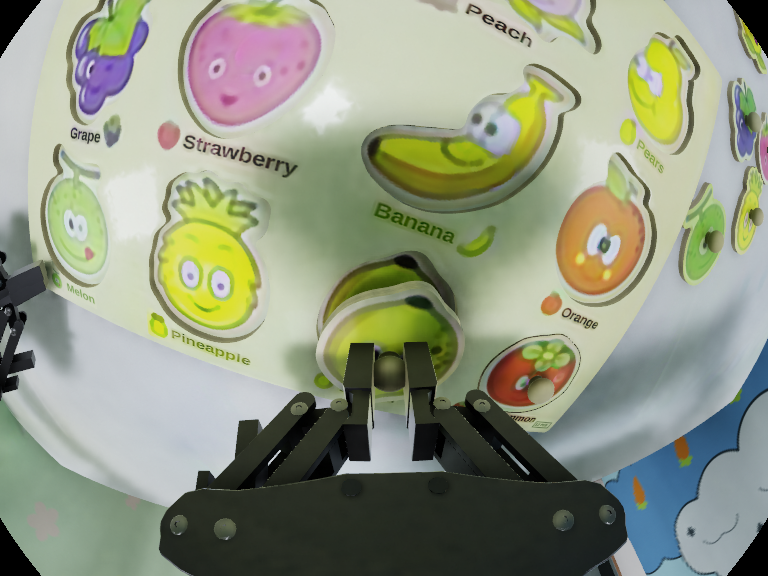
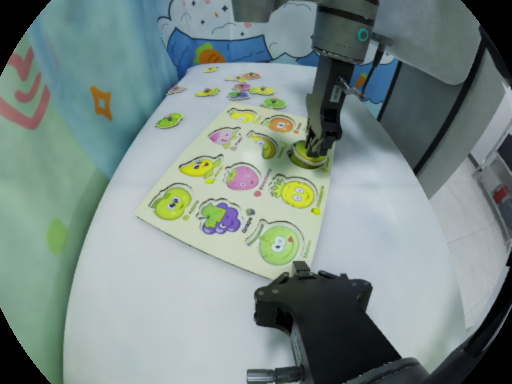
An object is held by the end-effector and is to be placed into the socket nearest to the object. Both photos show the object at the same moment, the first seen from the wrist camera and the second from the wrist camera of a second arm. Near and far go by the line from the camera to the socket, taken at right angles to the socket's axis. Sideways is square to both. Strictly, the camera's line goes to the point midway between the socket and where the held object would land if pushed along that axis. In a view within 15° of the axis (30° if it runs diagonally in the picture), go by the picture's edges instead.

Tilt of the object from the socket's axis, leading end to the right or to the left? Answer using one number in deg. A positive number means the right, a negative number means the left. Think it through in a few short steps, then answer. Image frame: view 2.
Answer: Leading end at [309, 153]
10 mm back along its center line: [311, 148]
If it were straight, that would be at [310, 148]
The difference has a component of 1.2 px to the right
At about 0.69 px/mm, that's 1.2 / 0.69 = 1.7 mm
Its rear end leans asin(1.7 / 10) = 10° that way, so its leading end points to the left
Answer: -10
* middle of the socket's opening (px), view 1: [388, 328]
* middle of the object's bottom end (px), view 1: [389, 349]
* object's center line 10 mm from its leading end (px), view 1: [390, 372]
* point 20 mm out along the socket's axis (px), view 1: [392, 364]
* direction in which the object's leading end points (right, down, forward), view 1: [-0.01, -0.58, 0.81]
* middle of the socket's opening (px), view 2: [305, 157]
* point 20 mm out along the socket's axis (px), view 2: [308, 147]
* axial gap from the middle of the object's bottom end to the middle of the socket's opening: 8.1 mm
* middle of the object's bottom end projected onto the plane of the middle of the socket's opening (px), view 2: [307, 157]
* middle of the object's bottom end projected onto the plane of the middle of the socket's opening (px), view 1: [388, 335]
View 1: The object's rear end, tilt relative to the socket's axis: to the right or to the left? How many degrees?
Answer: 4° left
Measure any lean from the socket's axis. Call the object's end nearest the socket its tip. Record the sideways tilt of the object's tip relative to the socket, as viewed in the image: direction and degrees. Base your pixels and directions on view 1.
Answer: Right, 4°
